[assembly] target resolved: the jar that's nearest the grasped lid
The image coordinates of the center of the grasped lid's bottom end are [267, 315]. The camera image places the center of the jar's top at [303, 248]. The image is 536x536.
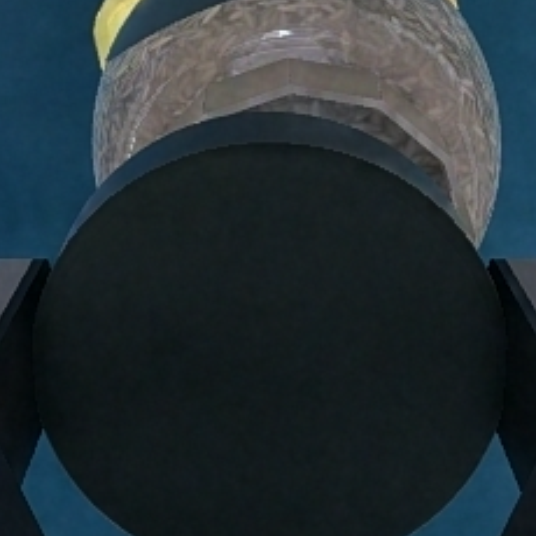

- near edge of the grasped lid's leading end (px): [257, 109]
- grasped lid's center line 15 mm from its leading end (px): [268, 362]
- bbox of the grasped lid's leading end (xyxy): [57, 109, 481, 499]
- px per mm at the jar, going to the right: 6.1
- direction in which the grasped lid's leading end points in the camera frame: [0.02, -0.30, 0.95]
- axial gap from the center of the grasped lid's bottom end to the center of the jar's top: 21 mm
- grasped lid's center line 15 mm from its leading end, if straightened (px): [268, 370]
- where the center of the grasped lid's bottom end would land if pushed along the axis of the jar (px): [267, 252]
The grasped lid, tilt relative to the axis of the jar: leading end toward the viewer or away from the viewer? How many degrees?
away, 5 deg
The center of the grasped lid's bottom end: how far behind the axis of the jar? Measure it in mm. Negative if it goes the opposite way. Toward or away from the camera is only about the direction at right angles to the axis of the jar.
+1
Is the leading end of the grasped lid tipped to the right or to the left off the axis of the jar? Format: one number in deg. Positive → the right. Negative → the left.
0
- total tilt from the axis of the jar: 5 deg
